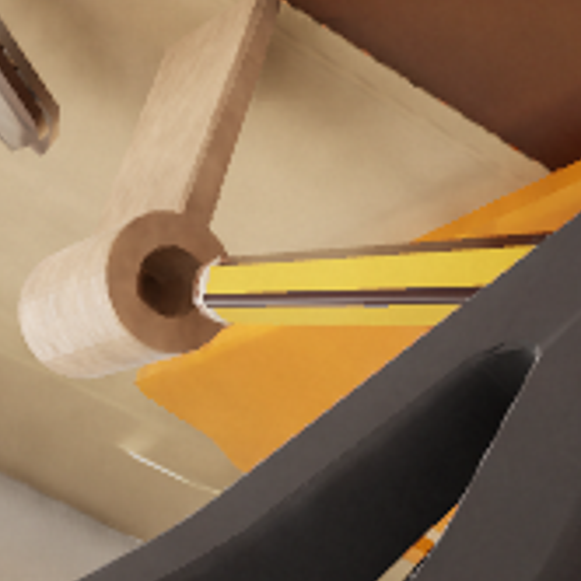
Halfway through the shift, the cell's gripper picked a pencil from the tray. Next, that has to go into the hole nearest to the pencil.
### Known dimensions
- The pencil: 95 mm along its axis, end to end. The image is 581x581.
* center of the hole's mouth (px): [171, 281]
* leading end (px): [217, 290]
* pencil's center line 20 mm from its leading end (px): [310, 287]
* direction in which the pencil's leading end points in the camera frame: [-0.46, -0.02, 0.89]
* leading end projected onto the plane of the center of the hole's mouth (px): [179, 302]

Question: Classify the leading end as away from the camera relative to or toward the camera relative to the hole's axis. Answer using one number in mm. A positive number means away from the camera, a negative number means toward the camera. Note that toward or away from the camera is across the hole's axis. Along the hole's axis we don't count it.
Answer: 0.0

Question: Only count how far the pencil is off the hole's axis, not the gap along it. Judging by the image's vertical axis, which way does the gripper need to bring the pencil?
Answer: Up

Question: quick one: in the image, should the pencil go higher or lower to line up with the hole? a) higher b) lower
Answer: a

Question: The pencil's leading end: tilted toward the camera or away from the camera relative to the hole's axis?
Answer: away

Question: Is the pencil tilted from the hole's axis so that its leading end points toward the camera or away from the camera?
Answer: away
